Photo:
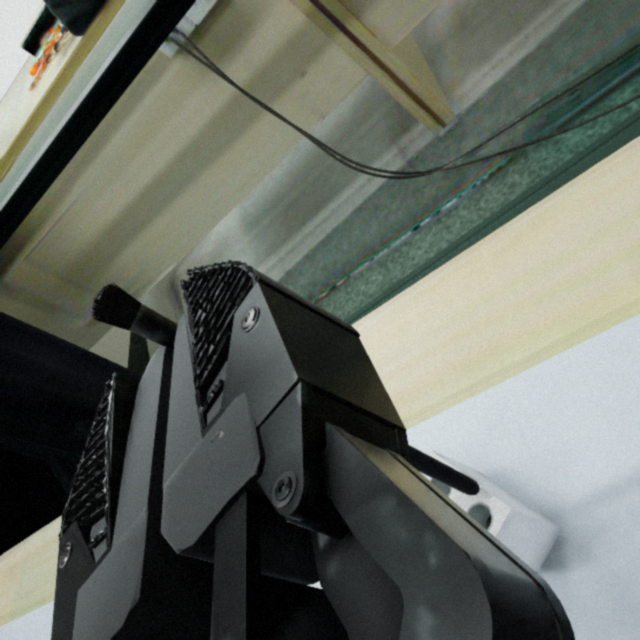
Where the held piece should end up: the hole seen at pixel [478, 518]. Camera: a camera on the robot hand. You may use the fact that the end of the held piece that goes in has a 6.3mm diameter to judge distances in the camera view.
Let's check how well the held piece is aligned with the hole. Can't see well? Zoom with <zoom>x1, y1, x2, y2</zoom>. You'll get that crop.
<zoom>410, 440, 560, 590</zoom>
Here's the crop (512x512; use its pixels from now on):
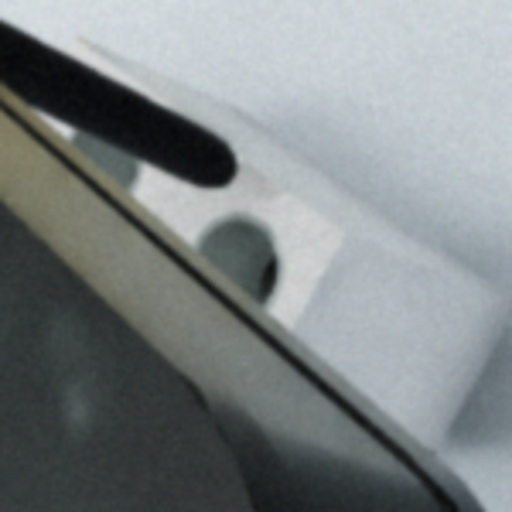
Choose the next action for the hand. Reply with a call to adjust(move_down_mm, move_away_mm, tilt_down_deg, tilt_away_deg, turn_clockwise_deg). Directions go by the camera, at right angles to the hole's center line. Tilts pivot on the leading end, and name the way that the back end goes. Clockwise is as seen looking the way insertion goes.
adjust(9.3, -2.6, 4, -9, 0)
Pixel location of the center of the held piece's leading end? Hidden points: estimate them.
[228, 172]
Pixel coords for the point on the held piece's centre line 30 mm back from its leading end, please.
[33, 72]
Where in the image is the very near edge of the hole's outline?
[275, 285]
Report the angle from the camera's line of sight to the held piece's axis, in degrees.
45°
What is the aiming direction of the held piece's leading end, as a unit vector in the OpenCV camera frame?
[0.77, 0.46, 0.44]
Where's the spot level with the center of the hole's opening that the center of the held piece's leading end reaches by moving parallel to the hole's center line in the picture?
[243, 178]
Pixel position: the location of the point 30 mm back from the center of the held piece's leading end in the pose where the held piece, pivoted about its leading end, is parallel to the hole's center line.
[59, 101]
